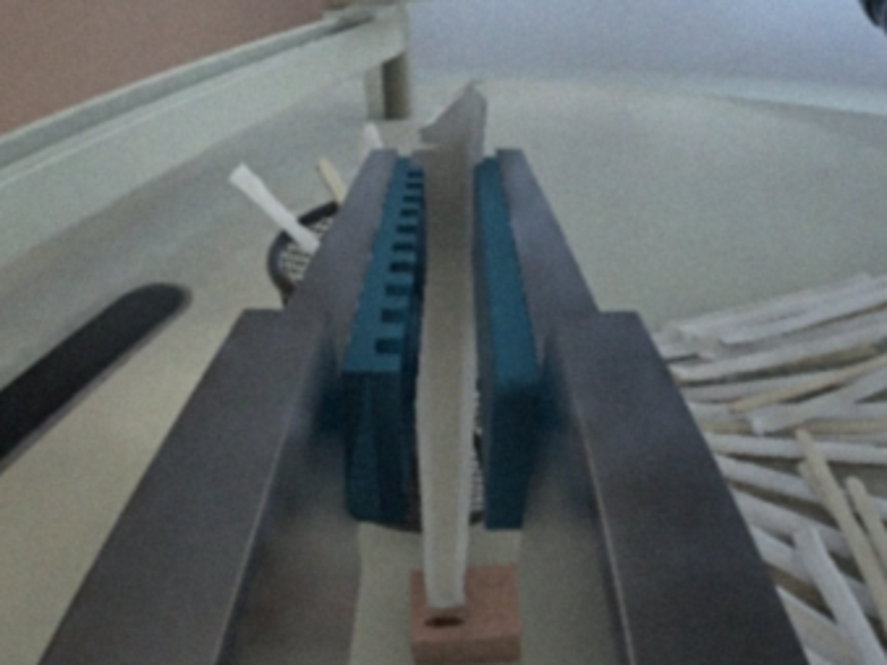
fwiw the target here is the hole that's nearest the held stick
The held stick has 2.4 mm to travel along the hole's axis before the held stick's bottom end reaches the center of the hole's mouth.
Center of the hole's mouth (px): (444, 622)
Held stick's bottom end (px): (445, 604)
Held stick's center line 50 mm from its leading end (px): (446, 523)
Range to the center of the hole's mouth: 19.3 cm
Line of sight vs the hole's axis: 30.3°
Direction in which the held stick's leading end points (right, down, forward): [0.03, 0.84, 0.54]
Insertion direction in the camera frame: [0.08, 0.92, 0.39]
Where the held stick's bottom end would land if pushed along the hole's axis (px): (445, 609)

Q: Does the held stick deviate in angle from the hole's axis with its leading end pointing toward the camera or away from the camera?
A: Away

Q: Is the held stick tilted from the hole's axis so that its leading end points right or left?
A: Left

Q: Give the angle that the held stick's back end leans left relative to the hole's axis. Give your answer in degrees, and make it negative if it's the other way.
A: -2.6

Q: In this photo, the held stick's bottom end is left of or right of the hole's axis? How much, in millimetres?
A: Right, 1 mm

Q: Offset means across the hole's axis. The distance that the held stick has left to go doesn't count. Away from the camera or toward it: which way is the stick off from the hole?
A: away

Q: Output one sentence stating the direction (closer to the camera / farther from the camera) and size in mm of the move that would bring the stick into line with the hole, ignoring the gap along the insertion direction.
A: Move it 5 mm closer to the camera.
